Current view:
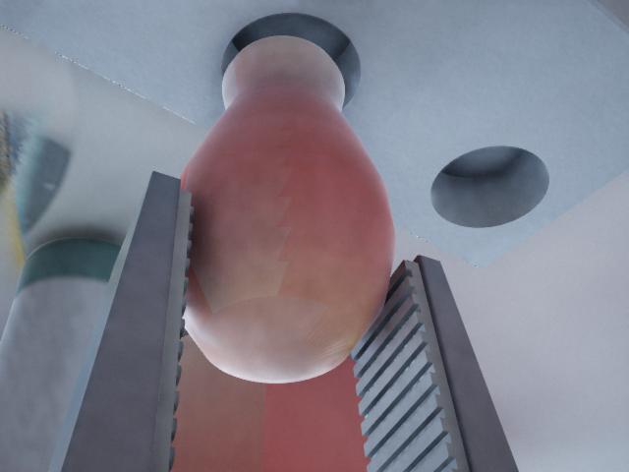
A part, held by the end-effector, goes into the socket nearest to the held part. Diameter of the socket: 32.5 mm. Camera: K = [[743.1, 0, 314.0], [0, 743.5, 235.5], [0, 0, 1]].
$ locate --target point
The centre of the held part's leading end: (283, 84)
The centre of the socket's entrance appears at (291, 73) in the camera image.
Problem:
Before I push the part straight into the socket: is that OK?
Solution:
Not yet. Shift the part 1.8 mm right. Then guide it straight in.

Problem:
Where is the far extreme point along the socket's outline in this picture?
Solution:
(291, 126)

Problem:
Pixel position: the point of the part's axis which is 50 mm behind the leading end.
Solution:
(280, 248)

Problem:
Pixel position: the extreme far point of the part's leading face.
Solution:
(284, 130)

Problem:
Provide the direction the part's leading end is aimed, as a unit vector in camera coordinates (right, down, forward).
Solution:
[-0.02, -0.74, 0.67]

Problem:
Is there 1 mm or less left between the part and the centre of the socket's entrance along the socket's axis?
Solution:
No

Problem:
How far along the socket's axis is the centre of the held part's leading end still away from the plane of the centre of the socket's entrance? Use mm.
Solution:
4.2 mm

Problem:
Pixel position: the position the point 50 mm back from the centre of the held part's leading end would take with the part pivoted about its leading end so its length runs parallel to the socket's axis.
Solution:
(283, 252)

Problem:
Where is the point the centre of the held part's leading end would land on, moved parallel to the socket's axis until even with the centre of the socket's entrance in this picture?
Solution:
(283, 73)

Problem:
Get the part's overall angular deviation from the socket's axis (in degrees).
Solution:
2 degrees
